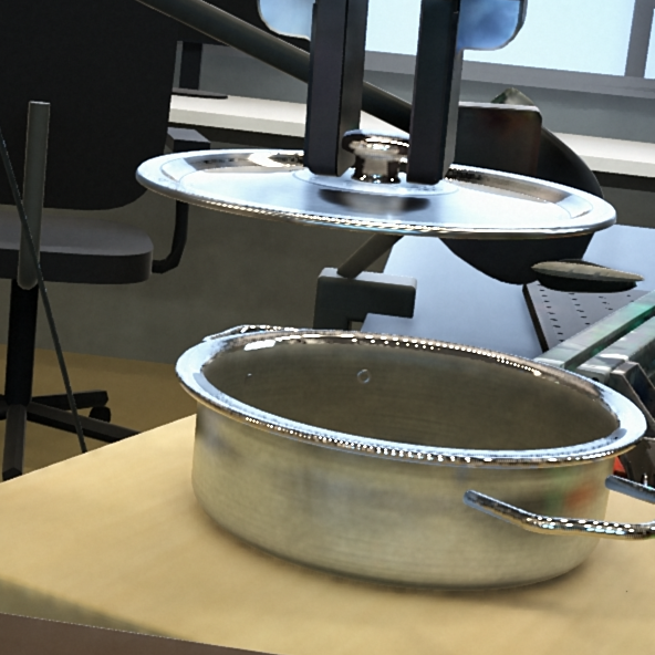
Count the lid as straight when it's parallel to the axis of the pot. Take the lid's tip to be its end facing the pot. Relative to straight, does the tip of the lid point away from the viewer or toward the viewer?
away

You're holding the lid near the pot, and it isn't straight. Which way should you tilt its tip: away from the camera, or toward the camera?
toward

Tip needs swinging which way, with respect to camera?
Toward the camera.

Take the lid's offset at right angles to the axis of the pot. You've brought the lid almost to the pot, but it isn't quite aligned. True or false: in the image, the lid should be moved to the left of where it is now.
False

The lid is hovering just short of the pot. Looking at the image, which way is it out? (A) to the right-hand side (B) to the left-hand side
B

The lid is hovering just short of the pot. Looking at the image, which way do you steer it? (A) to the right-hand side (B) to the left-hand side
A
